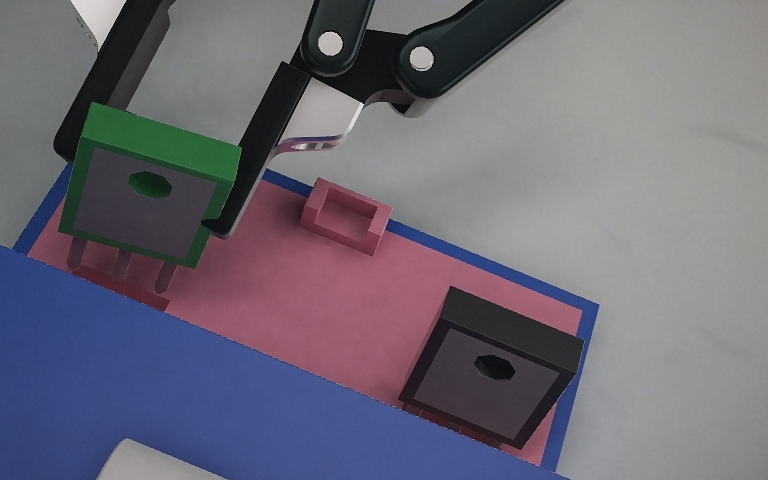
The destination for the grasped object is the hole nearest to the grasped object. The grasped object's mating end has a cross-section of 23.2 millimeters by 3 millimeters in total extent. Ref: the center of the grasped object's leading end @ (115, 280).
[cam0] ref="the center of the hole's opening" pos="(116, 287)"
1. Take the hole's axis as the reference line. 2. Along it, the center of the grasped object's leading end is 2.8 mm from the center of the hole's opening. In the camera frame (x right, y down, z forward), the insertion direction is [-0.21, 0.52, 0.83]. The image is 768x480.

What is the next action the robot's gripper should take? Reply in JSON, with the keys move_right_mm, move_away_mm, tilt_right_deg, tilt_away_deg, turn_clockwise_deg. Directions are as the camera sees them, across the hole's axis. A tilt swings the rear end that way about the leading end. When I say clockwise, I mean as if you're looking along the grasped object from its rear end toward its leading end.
{"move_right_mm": 0.3, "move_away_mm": -0.1, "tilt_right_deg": -9, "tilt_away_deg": -1, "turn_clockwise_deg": 13}

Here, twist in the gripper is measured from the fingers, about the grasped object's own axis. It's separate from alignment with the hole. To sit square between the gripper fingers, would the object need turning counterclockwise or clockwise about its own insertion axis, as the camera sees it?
Clockwise
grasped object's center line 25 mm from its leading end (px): (135, 222)
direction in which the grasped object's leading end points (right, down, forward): [-0.36, 0.52, 0.77]
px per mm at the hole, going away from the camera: 3.8
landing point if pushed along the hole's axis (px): (115, 286)
